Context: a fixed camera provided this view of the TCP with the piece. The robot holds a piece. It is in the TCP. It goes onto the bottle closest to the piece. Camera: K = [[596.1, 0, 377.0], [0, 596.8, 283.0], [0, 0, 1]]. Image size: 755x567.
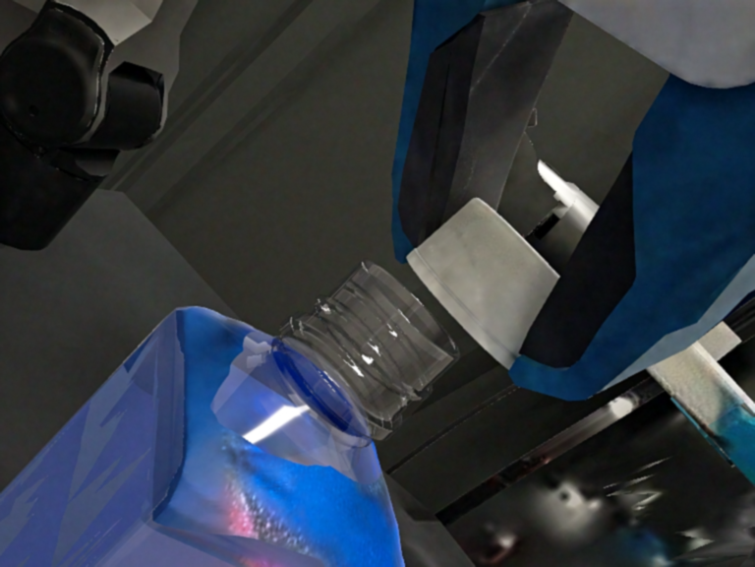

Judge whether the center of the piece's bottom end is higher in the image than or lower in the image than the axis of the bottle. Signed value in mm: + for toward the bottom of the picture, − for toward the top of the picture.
9.7
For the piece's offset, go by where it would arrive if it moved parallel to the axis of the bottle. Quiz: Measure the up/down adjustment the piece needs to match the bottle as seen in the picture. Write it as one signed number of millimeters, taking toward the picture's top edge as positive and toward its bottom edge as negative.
+9.7 mm
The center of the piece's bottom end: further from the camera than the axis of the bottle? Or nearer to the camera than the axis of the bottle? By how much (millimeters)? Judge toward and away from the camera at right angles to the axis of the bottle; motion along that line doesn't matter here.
Further, 12.2 mm
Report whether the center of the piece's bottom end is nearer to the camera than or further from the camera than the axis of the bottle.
Further
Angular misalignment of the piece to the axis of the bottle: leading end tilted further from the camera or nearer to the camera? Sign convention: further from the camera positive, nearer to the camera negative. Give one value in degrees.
-1
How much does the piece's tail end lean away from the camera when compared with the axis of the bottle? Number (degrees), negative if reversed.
1
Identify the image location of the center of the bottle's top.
(412, 305)
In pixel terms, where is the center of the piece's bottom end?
(460, 313)
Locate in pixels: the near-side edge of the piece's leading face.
(456, 321)
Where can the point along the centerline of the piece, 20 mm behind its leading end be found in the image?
(518, 260)
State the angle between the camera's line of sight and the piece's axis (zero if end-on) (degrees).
85°
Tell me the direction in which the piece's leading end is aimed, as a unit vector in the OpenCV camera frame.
[-0.71, 0.69, 0.15]
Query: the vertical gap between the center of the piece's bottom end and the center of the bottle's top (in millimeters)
5.8 mm
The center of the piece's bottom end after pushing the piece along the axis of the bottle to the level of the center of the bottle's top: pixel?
(444, 328)
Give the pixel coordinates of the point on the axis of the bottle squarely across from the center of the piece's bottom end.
(429, 289)
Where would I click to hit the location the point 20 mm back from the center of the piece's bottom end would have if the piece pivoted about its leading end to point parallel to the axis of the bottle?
(518, 259)
